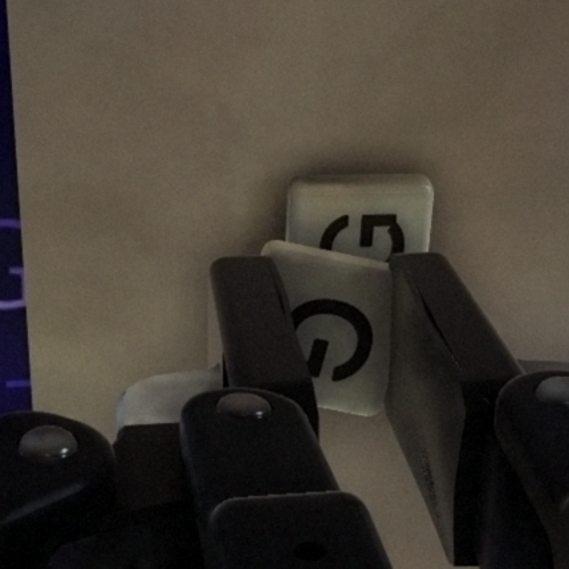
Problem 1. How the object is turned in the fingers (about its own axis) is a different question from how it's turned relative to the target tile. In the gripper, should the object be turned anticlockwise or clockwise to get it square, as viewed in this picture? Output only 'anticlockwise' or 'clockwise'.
anticlockwise
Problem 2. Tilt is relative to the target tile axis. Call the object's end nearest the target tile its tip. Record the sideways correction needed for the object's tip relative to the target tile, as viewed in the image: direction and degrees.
Right, 4°
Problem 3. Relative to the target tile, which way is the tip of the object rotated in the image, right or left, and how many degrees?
Left, 4 degrees
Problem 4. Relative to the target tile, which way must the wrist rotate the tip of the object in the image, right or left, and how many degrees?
Right, 4 degrees
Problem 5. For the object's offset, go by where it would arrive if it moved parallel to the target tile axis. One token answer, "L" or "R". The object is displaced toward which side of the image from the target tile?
L
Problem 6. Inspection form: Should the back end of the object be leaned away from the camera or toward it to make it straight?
The back end should be leaned 9° away from the camera.
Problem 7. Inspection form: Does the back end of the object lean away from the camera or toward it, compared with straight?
The back end leans 9° toward the camera.
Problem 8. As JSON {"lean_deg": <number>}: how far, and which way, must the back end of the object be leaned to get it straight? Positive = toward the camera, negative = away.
{"lean_deg": -9}
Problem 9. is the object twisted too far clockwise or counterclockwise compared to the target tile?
clockwise
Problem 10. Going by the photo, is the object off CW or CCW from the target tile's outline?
It's off 14° CW.
